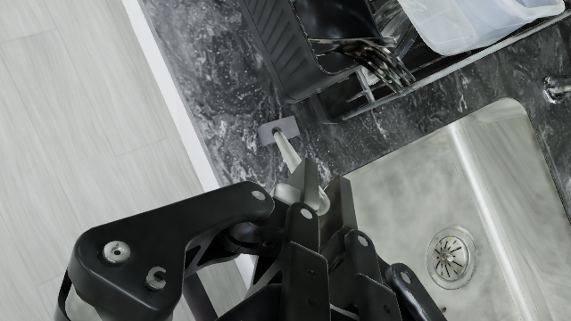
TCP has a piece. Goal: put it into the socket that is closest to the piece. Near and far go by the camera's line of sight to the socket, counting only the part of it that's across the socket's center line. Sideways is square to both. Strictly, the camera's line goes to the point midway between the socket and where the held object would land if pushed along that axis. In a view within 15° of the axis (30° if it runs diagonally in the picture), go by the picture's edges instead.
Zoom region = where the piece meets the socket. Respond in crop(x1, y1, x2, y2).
crop(240, 100, 340, 200)
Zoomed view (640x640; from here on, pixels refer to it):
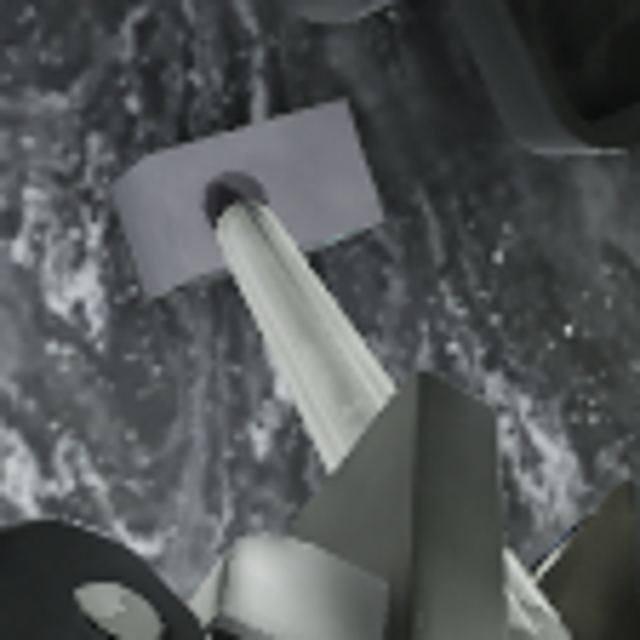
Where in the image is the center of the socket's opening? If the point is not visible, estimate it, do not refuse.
[235, 204]
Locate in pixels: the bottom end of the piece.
[247, 231]
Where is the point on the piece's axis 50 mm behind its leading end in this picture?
[277, 282]
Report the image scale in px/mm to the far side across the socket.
5.7
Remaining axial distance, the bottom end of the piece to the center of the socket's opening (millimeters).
Can't tell exactly from this far: roughly 0 to 16 mm. A closer look would help.
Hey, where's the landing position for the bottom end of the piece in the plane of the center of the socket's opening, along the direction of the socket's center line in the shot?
[229, 241]
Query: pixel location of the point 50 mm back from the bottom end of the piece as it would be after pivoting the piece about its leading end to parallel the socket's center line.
[343, 179]
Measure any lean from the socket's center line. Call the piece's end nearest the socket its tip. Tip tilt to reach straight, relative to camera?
18° toward the camera.
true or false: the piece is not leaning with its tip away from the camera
false
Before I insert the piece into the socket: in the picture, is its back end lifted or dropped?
Dropped
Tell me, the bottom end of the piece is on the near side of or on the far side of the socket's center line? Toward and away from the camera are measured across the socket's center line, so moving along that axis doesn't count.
Near side
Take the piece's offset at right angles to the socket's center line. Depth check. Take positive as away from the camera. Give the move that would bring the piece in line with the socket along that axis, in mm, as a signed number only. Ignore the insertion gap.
+4
